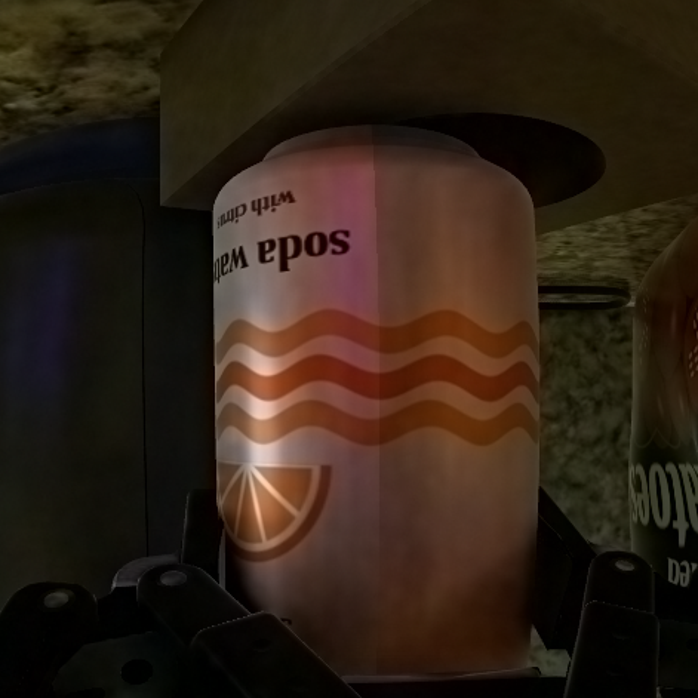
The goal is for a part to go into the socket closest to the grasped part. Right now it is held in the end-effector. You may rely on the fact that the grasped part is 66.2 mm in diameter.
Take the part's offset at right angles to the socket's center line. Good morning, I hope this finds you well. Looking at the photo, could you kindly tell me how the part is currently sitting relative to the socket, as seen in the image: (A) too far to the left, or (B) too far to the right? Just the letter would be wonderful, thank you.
A
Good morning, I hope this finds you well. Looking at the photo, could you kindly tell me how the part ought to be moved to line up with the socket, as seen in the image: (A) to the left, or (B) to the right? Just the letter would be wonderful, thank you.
B
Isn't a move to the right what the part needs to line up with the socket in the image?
Yes
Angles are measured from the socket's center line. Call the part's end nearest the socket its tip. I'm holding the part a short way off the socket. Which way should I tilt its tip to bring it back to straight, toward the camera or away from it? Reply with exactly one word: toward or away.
away
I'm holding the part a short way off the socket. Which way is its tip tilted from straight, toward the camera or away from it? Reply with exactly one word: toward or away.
toward
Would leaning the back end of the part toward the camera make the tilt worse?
No
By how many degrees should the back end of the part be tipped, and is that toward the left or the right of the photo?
2°, toward the right.
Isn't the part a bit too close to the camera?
Yes
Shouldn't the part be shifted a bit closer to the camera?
No
